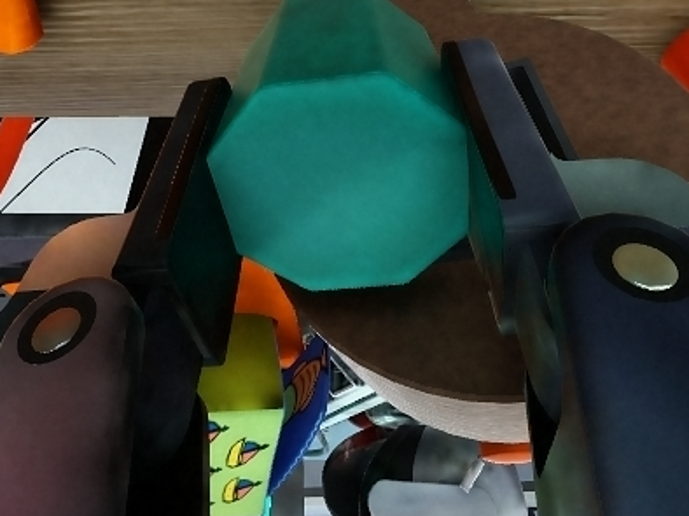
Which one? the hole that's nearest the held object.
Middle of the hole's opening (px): (459, 153)
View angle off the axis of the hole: 35 degrees
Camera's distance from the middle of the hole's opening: 11.4 cm
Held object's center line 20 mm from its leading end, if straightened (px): (323, 144)
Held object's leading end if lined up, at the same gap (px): (453, 118)
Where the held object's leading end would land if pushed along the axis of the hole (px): (367, 233)
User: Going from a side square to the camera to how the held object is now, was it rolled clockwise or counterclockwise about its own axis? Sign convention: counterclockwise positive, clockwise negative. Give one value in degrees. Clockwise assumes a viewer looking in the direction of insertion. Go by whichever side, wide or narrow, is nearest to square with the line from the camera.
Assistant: -3
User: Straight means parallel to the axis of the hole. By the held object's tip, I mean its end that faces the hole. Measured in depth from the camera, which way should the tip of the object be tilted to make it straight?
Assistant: Away from the camera
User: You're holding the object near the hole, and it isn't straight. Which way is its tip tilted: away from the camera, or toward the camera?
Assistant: toward
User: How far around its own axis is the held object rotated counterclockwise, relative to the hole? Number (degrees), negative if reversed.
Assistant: 1
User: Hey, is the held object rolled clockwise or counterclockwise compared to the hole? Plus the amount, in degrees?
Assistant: 1 degree counterclockwise
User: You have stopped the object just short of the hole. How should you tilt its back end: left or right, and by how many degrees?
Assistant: Left, 10°
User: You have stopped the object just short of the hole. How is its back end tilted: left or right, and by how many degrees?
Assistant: Right, 10°
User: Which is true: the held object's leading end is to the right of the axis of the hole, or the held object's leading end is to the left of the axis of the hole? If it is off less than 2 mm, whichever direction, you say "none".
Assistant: Left
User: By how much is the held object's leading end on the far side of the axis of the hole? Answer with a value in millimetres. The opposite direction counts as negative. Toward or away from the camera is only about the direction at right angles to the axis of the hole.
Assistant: -13.9
